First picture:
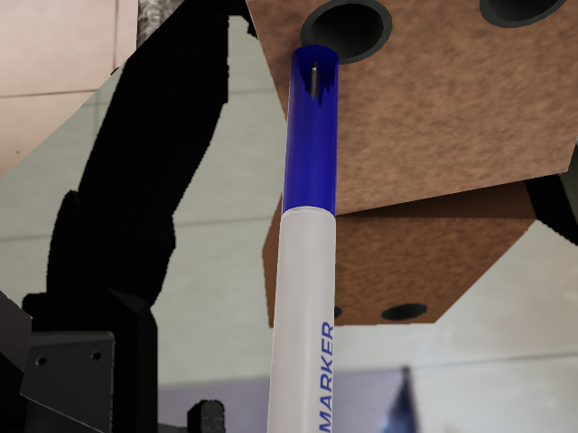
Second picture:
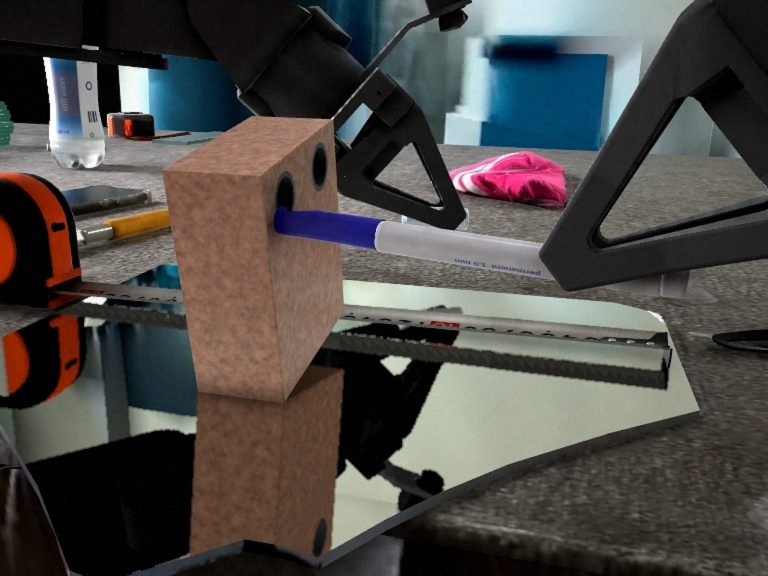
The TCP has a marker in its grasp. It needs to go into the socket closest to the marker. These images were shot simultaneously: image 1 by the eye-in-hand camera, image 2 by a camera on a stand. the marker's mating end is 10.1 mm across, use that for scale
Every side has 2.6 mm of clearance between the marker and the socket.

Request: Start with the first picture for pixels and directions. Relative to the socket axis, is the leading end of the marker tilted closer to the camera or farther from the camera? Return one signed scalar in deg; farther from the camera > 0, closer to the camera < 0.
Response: 0

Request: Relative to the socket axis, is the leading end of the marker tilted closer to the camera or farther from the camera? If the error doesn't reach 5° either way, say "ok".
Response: ok

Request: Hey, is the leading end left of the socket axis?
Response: yes

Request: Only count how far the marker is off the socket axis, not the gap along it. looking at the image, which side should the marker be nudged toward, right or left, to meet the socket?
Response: right

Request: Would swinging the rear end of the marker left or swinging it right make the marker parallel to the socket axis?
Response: right

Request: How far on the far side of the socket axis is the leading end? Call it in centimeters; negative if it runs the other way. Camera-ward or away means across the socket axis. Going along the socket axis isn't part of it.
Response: 0.51

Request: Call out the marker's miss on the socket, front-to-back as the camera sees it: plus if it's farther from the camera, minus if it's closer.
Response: +5.1 mm
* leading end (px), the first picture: [315, 59]
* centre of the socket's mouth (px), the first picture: [346, 32]
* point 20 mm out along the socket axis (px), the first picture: [361, 108]
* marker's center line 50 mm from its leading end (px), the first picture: [306, 276]
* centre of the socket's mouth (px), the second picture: [285, 198]
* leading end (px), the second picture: [281, 219]
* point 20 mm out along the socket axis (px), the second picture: [339, 201]
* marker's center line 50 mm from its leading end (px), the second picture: [414, 239]
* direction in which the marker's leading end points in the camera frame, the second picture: [-0.91, -0.16, 0.37]
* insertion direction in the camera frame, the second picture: [-0.97, -0.09, 0.24]
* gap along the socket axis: 0.09 cm
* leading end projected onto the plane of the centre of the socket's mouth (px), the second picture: [278, 219]
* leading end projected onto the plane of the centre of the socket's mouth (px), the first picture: [314, 56]
